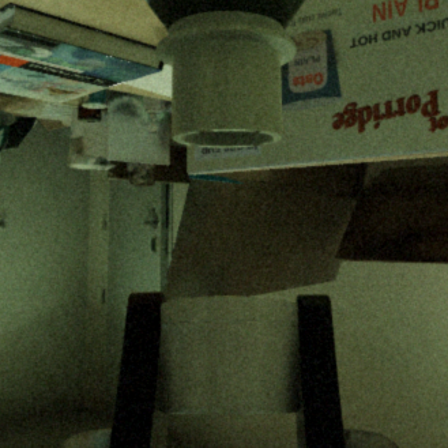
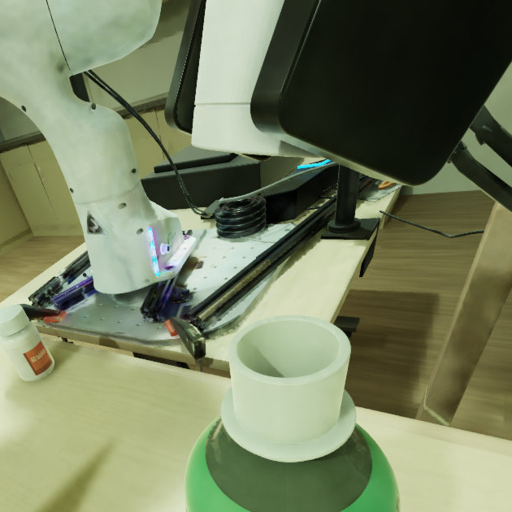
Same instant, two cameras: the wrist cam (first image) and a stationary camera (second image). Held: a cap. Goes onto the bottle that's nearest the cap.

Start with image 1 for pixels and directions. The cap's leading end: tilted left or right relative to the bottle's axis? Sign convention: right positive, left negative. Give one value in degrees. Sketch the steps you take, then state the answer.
Leading end at x=229, y=307
20 mm back along its center line: x=229, y=407
If it were straight, that would be at x=230, y=403
The difference has a component of 1.4 px left
At about 4.78 px/mm, that's 1.4 / 4.78 = 0.3 mm
Its tail end leans asin(0.3 / 20) = 1° that way, so its leading end points right
So: 1
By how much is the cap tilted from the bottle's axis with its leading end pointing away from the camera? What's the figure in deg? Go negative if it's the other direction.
16
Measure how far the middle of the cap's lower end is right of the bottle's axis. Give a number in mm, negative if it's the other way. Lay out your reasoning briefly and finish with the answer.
Leading end at x=229, y=307, bottle at x=227, y=139
Gap along the axis ≈ 37.2 mm
Pushed straight on, it lands at x=228, y=139
Its miss has a component of 1.0 px right
Scale that way ≈ 4.38 px/mm
Offset = 1.0 / 4.38 = 0.2 mm
So: 0.2
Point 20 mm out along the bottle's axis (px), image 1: x=228, y=227
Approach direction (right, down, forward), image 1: [-0.01, -0.99, 0.14]
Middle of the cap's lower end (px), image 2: x=292, y=148
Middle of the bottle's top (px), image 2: x=286, y=345
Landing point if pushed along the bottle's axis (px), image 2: x=286, y=345
